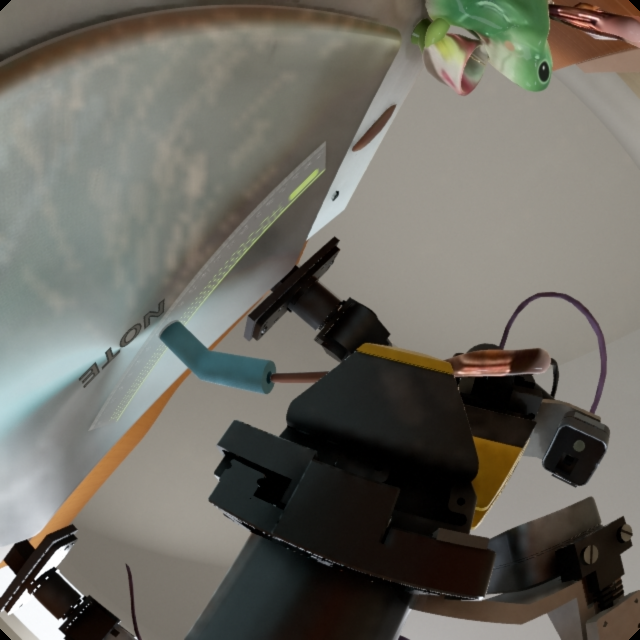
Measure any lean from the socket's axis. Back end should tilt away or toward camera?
toward
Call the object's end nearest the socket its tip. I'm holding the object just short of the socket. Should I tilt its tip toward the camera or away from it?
Away from the camera.
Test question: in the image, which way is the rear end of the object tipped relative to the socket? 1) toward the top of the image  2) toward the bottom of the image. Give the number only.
1
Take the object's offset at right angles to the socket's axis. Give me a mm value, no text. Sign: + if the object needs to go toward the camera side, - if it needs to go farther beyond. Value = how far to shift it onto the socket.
-1.9
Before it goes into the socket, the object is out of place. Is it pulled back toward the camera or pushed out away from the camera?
Pulled back
